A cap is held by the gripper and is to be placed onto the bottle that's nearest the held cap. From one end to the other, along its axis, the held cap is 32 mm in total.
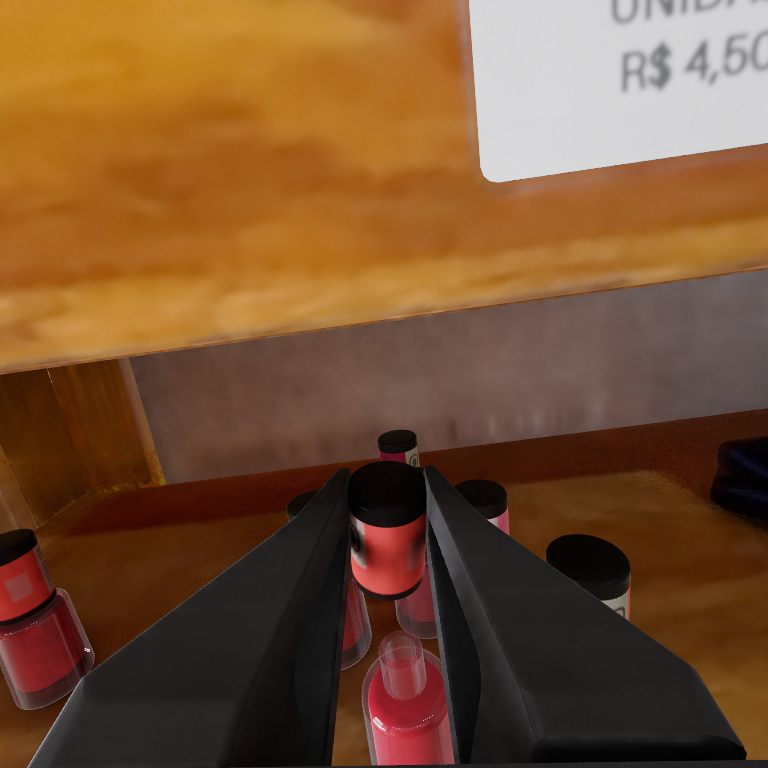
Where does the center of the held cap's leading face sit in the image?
(388, 568)
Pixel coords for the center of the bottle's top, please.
(400, 648)
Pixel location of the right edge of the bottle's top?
(422, 644)
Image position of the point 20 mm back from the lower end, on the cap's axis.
(387, 516)
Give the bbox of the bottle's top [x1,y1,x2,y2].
[378, 630, 422, 669]
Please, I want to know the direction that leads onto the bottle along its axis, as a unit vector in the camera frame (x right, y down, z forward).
[0.13, 0.96, 0.25]
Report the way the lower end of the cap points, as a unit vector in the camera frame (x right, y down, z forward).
[0.01, 0.91, 0.41]
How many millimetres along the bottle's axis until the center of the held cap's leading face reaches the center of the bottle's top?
21.9 mm
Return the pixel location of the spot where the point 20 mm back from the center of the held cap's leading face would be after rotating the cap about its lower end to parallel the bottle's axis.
(379, 509)
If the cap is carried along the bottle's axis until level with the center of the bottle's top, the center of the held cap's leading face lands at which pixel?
(397, 627)
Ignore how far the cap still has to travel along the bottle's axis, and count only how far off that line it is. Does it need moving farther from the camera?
No.
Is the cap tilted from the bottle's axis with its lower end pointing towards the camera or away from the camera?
away
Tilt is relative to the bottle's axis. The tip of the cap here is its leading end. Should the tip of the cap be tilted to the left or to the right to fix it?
The tip should be tilted to the right.
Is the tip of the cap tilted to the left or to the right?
The tip is tilted to the left.
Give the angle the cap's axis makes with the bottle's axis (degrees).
12
